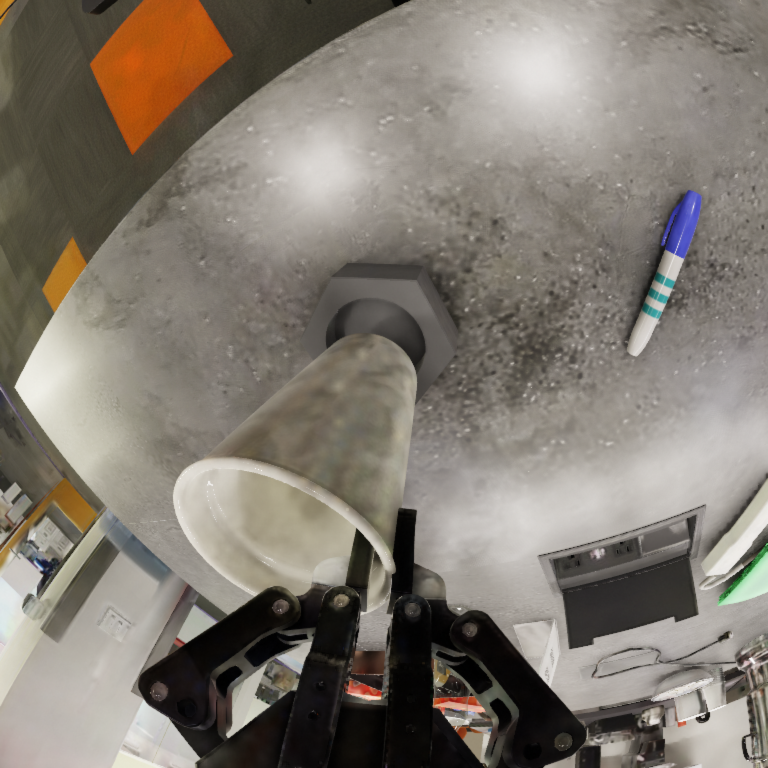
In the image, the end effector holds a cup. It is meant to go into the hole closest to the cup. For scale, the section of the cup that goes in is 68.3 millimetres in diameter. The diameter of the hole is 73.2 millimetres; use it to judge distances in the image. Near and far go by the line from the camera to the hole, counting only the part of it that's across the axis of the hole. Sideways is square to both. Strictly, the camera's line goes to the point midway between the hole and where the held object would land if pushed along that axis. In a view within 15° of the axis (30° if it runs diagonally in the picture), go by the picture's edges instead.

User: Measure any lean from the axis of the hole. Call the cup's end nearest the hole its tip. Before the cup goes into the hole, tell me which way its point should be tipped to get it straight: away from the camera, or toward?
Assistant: Toward
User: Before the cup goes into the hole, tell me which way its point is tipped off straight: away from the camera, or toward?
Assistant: Away
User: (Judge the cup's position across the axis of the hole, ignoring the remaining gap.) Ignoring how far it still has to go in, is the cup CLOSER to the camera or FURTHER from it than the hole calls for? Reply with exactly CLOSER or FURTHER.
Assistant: FURTHER
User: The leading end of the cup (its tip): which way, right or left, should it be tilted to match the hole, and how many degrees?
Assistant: Left, 1.9°
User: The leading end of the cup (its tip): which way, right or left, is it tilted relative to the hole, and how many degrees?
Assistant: Right, 1.9°
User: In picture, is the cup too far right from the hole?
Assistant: Yes
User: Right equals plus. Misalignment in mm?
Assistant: 6.0 mm
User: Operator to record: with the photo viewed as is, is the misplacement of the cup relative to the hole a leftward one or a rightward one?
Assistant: Rightward
